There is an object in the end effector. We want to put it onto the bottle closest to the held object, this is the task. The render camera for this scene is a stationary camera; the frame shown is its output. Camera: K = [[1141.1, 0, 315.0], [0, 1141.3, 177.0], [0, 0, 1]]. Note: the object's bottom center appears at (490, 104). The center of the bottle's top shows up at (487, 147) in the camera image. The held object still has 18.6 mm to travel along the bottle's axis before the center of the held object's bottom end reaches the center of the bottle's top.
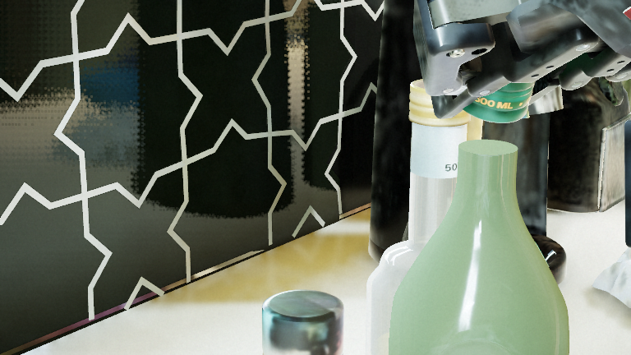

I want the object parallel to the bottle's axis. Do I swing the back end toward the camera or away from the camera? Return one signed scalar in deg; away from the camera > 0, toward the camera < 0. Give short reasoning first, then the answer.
Bottom at (490, 104)
10 mm back along its center line: (495, 84)
If it were straight, that would be at (491, 81)
The difference has a component of 1.4 px toward the camera
At about 0.49 px/mm, that's 1.4 / 0.49 = 2.9 mm
Its back end leans asin(2.9 / 10) = 17° that way, so its bottom points away from the camera
Answer: +17
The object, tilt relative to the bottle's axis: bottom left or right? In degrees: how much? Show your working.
Bottom at (490, 104)
10 mm back along its center line: (495, 84)
If it were straight, that would be at (491, 81)
The difference has a component of 4.4 px right
At about 2.41 px/mm, that's 4.4 / 2.41 = 1.8 mm
Its back end leans asin(1.8 / 10) = 10° that way, so its bottom points left
Answer: left, 10°
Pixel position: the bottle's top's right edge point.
(518, 148)
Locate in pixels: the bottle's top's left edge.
(458, 145)
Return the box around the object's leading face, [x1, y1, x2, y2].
[454, 85, 526, 124]
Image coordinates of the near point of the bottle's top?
(487, 154)
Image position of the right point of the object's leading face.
(526, 112)
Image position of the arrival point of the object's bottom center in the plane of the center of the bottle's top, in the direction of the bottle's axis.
(487, 147)
